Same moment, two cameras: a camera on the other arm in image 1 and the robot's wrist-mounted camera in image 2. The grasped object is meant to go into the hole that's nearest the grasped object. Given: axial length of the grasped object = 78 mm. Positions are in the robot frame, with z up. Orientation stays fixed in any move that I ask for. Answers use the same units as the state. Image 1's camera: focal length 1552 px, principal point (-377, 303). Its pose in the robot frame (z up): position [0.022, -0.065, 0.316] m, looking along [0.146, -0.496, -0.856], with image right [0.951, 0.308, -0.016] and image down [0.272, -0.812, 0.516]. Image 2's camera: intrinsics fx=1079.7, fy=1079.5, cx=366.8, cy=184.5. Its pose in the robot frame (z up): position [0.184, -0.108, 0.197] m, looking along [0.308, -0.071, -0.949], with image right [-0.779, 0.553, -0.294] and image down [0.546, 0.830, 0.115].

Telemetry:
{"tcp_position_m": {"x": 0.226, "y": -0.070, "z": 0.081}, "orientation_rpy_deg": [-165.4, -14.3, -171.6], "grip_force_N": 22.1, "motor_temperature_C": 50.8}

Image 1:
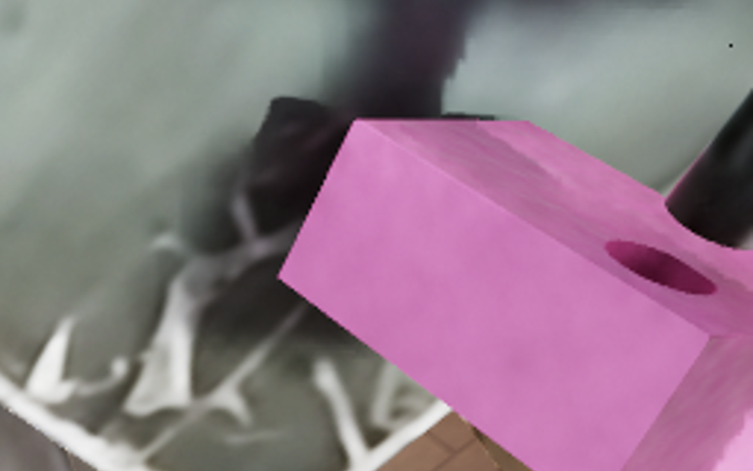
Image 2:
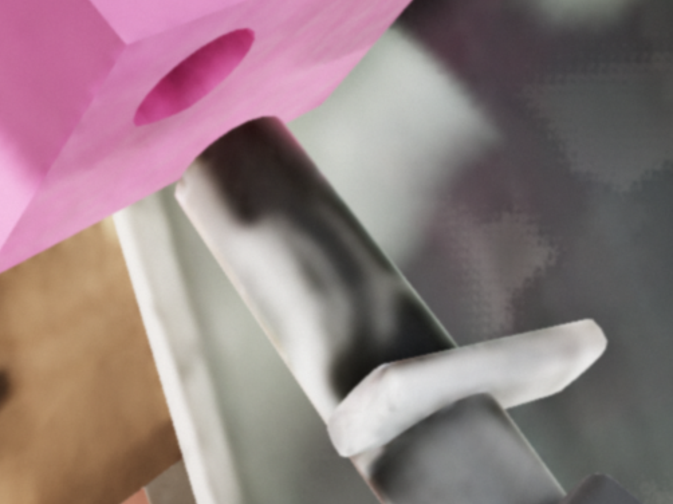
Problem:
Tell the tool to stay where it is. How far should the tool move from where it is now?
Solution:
{"x": 0.000, "y": 0.000, "z": 0.000}
